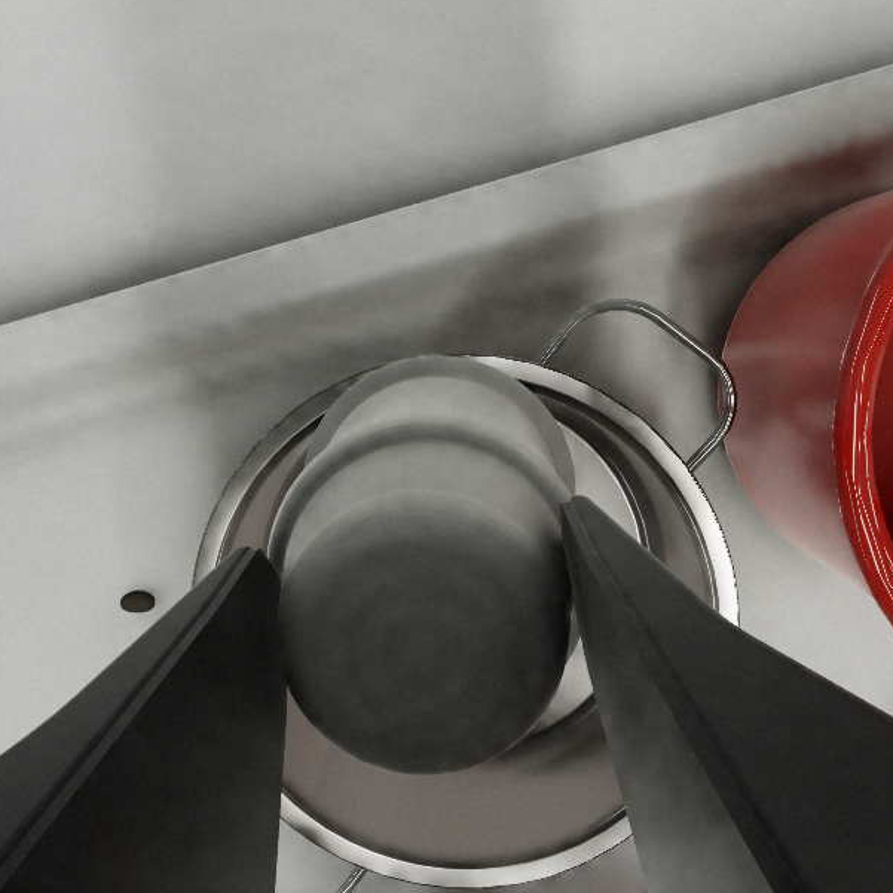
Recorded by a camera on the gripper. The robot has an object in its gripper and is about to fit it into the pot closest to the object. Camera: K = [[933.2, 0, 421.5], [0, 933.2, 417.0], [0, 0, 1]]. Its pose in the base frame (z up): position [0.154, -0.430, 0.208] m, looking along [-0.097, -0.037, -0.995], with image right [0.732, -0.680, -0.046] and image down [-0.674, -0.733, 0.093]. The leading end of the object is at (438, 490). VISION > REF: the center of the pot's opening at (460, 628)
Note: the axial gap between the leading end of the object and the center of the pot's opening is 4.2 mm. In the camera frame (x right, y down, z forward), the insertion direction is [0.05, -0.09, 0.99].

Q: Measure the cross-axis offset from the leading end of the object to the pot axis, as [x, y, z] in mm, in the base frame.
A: [-14.7, -21.6, 0.0]
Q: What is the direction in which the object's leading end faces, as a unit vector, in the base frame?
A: [0.03, 0.04, -1.00]
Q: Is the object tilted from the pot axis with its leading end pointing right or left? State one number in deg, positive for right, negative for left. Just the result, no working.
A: 0
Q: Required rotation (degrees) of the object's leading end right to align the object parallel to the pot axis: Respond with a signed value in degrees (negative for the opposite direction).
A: 0
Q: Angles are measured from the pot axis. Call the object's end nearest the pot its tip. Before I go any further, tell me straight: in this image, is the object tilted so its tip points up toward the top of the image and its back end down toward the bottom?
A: Yes
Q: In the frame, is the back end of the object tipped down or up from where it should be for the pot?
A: down
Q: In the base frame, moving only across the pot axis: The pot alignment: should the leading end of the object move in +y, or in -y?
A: -y
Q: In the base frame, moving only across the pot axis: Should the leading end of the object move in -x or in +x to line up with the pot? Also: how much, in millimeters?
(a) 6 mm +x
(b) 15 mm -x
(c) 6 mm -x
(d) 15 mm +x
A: b
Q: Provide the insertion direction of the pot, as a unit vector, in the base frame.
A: [0.00, 0.00, -1.00]
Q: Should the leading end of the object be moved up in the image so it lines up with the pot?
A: no
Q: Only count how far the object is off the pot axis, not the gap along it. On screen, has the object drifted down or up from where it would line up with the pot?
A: Up
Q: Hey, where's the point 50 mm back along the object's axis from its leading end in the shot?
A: (427, 581)
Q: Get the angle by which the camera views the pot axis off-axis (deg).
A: 18 degrees
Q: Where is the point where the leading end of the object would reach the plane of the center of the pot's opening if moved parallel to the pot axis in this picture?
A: (439, 485)
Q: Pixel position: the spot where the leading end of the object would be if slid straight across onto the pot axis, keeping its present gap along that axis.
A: (460, 636)
